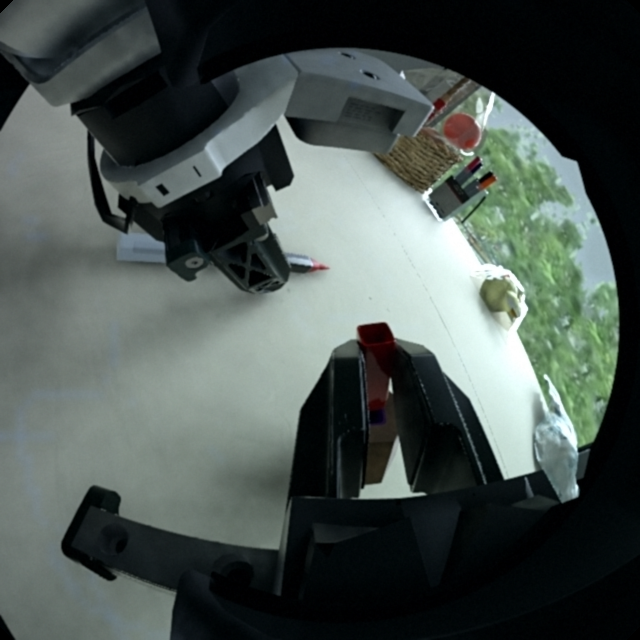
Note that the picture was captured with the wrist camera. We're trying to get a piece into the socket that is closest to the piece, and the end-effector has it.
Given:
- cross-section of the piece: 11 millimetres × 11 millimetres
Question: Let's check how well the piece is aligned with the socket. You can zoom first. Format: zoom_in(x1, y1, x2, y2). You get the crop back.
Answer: zoom_in(300, 320, 440, 460)
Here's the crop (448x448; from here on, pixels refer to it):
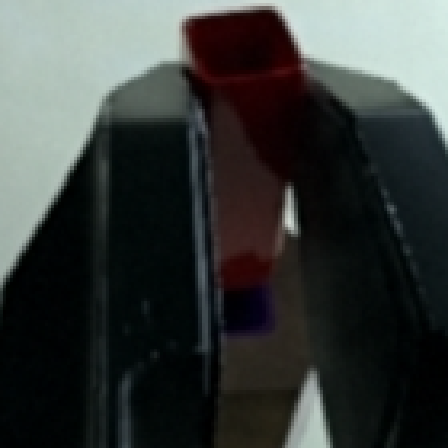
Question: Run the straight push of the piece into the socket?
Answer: No. Swing the piece's back end 2 deg to the right and 4 deg away from the viewer, pivoting on its leading end. Twist it 7 deg clockwise, as seen from its back end. Move the piece 0.6 mm to the left. Then slide it straight in.
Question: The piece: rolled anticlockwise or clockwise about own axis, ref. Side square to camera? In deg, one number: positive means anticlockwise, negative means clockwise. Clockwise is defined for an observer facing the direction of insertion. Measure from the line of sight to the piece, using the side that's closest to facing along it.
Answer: 18
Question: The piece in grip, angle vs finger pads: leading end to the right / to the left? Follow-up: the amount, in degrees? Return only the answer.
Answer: 0 deg
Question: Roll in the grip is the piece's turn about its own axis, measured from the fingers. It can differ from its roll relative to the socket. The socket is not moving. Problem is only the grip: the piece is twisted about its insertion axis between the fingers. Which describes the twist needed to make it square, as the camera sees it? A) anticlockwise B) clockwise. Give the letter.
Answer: B
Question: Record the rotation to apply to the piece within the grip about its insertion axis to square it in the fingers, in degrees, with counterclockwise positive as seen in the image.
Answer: -9°
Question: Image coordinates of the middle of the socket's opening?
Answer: (215, 293)
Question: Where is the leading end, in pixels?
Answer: (225, 260)
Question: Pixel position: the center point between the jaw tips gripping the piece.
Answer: (233, 77)
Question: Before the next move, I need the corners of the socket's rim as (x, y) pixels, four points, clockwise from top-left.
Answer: (163, 258), (256, 255), (269, 329), (170, 333)
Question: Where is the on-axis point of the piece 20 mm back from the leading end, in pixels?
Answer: (234, 148)
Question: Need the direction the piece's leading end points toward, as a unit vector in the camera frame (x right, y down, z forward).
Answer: [0.06, 0.80, 0.60]
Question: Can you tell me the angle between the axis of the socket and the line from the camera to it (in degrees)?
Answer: 40
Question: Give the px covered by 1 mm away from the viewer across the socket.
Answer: 6.0
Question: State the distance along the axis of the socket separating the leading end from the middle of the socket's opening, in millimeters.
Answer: 6.7
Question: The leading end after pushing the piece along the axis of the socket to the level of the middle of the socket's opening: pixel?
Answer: (219, 294)
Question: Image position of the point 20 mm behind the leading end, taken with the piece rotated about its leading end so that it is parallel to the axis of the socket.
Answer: (242, 140)
